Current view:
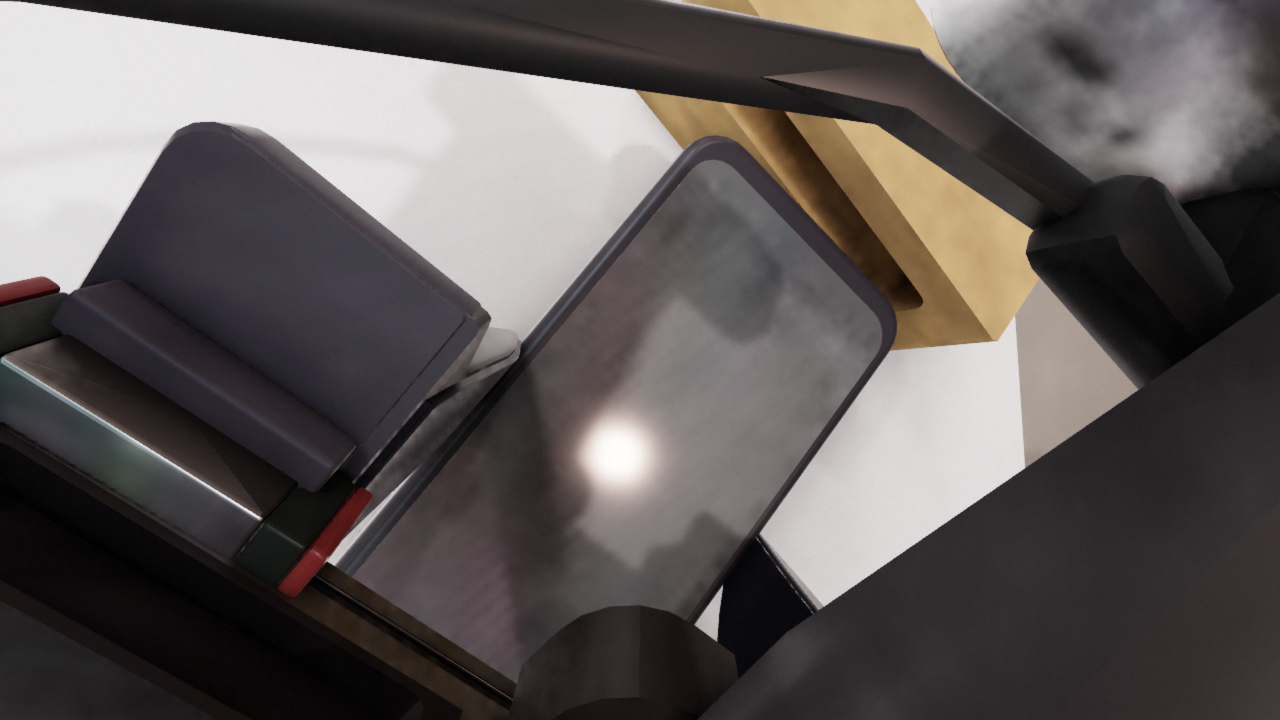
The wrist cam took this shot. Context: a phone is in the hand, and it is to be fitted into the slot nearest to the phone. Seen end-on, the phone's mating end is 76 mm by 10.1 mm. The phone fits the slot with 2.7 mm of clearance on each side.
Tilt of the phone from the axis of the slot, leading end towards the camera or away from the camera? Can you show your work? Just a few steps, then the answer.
Leading end at (812, 227)
50 mm back along its center line: (696, 376)
If it were straight, that would be at (692, 361)
The difference has a component of 12.0 px away from the camera
At about 1.49 px/mm, that's 12.0 / 1.49 = 8.1 mm
Its rear end leans asin(8.1 / 50) = 9° that way, so its leading end points towards the camera
=> towards
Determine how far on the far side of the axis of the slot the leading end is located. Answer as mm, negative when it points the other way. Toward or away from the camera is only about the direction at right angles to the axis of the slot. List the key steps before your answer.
Leading end at (812, 227), slot at (819, 195)
Gap along the axis ≈ 7.5 mm
Pushed straight in, it lands at (828, 209)
Its miss has a component of 4.3 px away from the camera
Scale that way ≈ 2.68 px/mm
Offset = 4.3 / 2.68 = 1.6 mm
=> 1.6
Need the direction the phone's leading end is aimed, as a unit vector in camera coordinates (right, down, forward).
[0.62, -0.77, 0.15]
